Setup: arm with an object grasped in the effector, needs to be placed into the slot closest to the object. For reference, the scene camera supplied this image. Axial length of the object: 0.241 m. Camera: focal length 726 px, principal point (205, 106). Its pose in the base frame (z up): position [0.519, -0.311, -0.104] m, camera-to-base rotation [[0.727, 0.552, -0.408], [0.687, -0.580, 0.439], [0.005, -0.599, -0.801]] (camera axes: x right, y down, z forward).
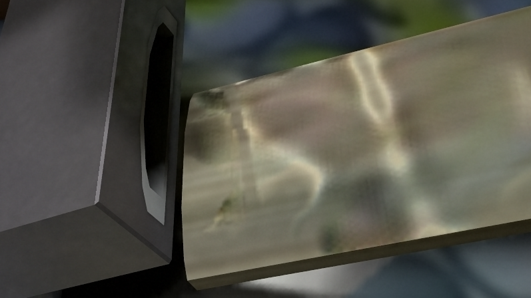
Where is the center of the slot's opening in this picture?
(158, 98)
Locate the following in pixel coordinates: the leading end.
(191, 179)
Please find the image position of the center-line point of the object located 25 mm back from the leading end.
(305, 153)
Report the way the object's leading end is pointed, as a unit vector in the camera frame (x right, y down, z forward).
[-0.92, 0.24, 0.32]
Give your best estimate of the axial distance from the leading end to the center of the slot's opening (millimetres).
4.9 mm
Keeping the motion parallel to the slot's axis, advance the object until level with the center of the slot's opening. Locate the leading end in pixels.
(171, 184)
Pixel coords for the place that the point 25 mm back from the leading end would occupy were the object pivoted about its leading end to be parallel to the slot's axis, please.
(301, 147)
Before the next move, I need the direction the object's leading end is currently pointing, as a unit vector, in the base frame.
[-0.67, -0.63, -0.40]
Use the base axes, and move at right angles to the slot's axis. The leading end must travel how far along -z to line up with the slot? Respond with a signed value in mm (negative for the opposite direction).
-6.1
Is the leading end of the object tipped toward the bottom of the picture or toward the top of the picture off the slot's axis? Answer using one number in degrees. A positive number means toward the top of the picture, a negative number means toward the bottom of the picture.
3.4
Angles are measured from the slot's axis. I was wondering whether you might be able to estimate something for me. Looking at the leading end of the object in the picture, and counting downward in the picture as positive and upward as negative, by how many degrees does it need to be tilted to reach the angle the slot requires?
+3.4°
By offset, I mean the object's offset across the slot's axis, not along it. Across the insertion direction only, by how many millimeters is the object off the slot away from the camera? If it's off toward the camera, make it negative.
-6.3 mm
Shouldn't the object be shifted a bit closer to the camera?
No
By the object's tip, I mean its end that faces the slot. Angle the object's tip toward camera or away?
away
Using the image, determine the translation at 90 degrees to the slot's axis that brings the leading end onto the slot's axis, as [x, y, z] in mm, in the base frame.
[-15.3, 11.3, 6.1]
